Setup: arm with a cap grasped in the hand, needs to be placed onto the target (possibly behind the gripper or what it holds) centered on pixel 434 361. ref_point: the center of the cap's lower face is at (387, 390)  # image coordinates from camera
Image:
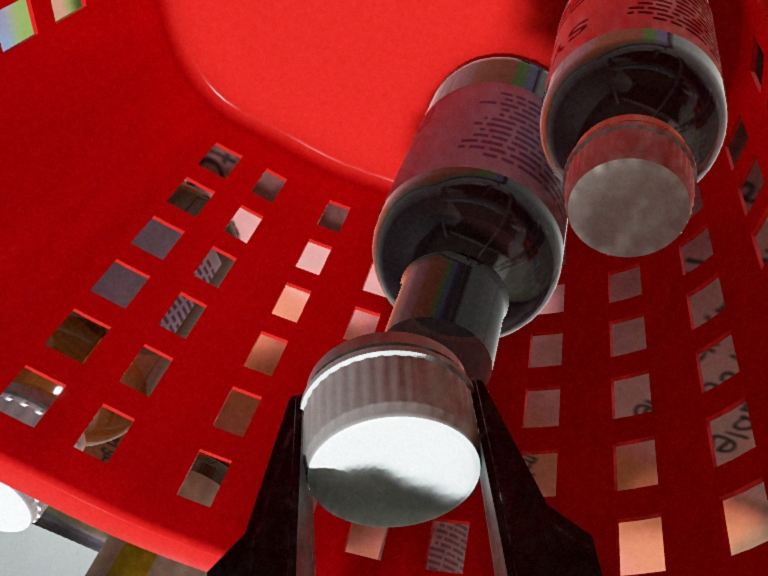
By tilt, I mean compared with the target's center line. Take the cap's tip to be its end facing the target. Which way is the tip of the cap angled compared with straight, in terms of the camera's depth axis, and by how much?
Away from the camera, 5°
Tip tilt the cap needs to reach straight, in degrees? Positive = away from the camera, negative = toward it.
-5°
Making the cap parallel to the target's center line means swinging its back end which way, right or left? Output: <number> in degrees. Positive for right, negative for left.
-17
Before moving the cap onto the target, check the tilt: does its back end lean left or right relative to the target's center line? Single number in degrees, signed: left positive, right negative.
-17
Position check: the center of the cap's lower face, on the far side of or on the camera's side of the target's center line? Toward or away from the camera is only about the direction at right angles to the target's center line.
camera's side
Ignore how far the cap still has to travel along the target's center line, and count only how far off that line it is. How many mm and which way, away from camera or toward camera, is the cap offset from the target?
2 mm toward the camera.
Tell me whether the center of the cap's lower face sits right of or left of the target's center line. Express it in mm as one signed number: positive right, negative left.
-7
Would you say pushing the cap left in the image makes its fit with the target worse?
Yes
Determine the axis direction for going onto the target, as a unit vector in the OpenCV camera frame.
[0.25, -0.62, 0.74]
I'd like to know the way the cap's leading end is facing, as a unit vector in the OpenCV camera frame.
[-0.06, -0.62, 0.78]
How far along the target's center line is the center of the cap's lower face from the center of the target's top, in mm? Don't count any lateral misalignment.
12 mm
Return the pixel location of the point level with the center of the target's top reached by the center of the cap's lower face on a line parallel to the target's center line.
(402, 344)
